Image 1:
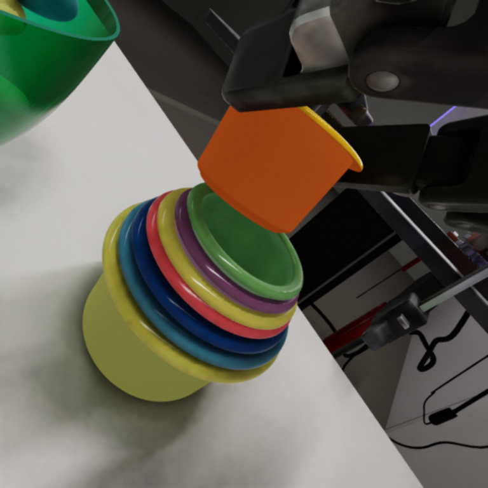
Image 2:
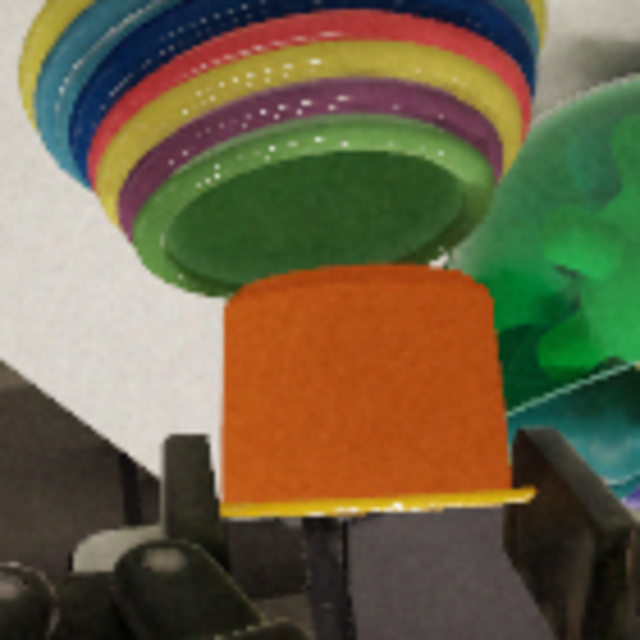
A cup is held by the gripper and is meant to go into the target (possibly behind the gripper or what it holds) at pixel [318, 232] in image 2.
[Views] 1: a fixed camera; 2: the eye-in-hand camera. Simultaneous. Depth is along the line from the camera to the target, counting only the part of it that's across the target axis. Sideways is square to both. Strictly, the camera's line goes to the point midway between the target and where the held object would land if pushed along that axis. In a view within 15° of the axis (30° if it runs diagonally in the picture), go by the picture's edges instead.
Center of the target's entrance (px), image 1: x=253, y=233
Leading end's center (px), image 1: x=242, y=201
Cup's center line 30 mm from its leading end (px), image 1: x=294, y=130
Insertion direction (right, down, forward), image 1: [-0.63, 0.62, 0.47]
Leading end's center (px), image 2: x=356, y=288
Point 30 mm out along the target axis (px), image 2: x=351, y=425
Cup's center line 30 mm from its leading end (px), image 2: x=365, y=482
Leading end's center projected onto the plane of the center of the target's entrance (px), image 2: x=349, y=255
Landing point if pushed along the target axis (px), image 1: x=232, y=211
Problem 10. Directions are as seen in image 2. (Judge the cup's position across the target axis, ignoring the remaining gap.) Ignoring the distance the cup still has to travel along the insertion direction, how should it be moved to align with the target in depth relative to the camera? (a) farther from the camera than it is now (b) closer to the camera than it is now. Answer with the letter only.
b
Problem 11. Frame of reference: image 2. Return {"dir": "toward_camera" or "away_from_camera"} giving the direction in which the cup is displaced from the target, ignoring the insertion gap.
{"dir": "away_from_camera"}
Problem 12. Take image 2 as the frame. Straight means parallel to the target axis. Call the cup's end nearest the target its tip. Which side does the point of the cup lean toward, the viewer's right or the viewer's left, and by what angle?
The viewer's right, 7°
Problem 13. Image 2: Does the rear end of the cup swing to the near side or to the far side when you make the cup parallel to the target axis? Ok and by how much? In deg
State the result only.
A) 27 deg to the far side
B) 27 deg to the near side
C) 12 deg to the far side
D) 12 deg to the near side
D
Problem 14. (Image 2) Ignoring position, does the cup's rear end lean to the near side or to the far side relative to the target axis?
Far side
